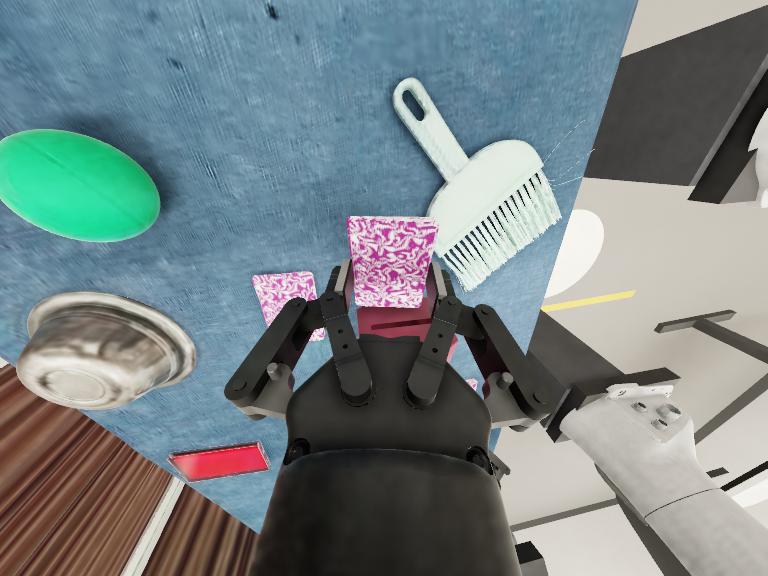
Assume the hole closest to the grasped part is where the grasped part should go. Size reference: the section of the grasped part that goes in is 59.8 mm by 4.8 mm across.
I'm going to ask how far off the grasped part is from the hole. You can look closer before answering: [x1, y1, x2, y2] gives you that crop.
[280, 200, 470, 390]
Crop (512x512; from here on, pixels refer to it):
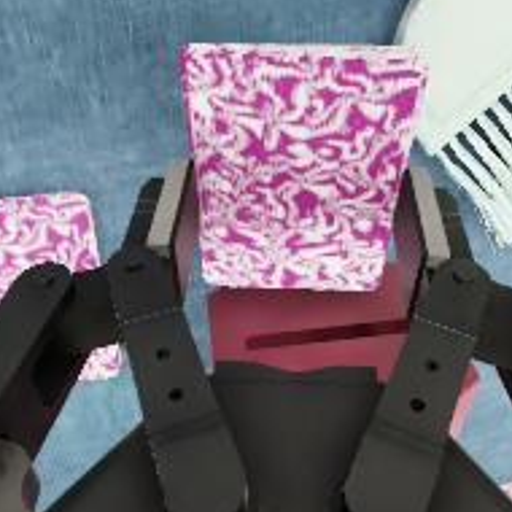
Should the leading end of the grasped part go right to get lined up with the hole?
Yes
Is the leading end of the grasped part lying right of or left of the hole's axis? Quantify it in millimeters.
Left, 16.2 mm
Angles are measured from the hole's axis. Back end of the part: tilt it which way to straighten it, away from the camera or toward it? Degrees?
Away from the camera, 5.5°
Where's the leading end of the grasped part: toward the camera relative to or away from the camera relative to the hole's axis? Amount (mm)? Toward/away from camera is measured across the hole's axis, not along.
Away, 11.2 mm
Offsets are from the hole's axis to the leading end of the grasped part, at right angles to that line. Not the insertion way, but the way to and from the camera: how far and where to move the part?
11.2 mm closer to the camera
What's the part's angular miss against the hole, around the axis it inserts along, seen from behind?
10.2 degrees clockwise
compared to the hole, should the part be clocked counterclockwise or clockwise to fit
counterclockwise
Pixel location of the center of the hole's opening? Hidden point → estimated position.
x=335, y=333
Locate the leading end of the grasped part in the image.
x=292, y=283
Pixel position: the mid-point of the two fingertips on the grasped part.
x=297, y=194
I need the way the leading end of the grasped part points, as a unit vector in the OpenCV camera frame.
[-0.02, 0.68, 0.74]
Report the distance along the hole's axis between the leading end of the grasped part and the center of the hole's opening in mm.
10.1 mm
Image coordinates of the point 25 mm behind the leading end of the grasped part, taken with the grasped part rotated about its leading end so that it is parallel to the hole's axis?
x=295, y=228
